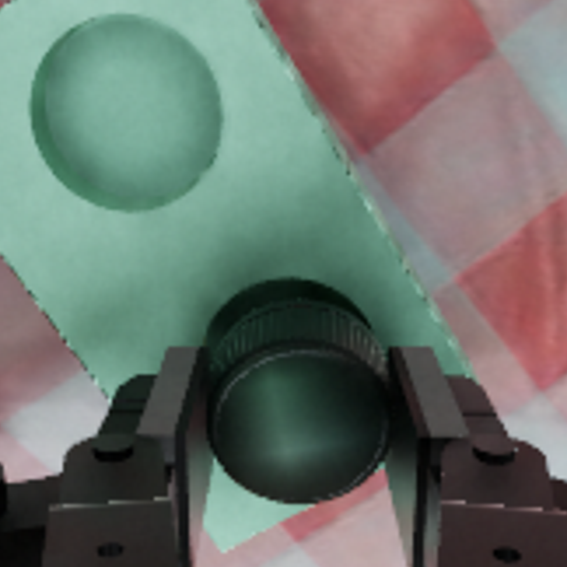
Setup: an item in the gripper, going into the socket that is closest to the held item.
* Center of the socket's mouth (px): (289, 362)
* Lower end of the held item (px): (298, 379)
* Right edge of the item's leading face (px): (387, 379)
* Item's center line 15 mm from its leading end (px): (299, 422)
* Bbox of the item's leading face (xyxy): [212, 298, 386, 454]
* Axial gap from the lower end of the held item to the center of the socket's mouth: 3.0 mm
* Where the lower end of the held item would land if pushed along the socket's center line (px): (298, 372)
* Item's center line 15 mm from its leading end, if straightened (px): (299, 417)

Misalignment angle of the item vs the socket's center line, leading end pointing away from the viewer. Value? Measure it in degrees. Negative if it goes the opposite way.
-3.1

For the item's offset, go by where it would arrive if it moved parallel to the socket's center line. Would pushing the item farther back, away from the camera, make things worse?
Yes

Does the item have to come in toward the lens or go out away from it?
in
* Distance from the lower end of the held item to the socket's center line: 2.5 mm
